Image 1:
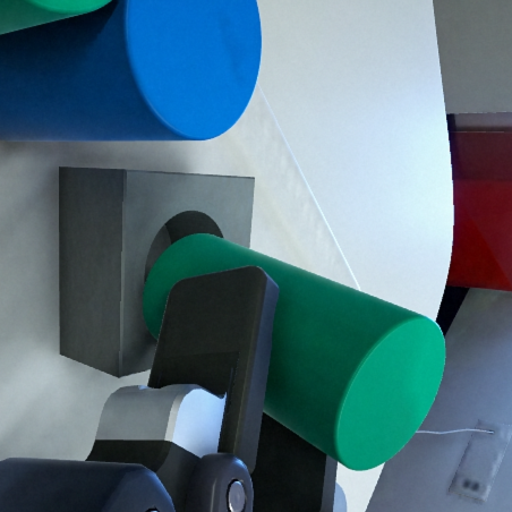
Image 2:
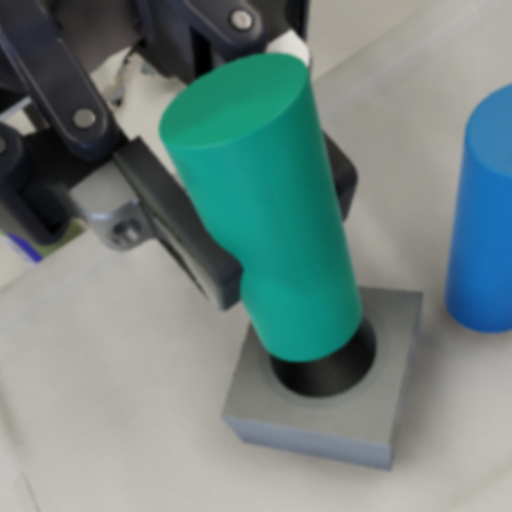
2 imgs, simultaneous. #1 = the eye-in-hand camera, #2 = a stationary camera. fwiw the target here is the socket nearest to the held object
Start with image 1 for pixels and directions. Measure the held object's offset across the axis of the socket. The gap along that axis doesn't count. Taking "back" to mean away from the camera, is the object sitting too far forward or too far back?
too far forward

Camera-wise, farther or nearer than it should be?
Nearer

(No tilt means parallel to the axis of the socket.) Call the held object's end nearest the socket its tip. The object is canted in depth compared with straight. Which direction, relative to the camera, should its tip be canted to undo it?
Toward the camera

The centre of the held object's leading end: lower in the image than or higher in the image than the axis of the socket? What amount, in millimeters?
Lower, 4.8 mm

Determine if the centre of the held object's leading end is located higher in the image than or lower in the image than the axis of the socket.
Lower

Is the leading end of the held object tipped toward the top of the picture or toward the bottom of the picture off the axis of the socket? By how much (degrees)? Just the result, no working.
Up, 10°

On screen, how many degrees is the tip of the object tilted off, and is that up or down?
10°, up
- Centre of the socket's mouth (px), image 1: (188, 271)
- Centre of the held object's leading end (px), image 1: (192, 291)
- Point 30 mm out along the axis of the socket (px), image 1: (286, 290)
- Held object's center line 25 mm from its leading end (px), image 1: (261, 327)
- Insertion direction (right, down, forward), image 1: [-0.72, -0.20, 0.66]
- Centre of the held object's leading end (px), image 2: (309, 320)
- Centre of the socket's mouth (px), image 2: (321, 348)
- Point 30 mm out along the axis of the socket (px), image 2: (303, 284)
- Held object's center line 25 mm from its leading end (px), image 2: (283, 248)
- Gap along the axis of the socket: 6.0 mm
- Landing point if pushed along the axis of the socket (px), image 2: (313, 332)
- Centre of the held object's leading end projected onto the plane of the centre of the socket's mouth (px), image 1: (174, 287)
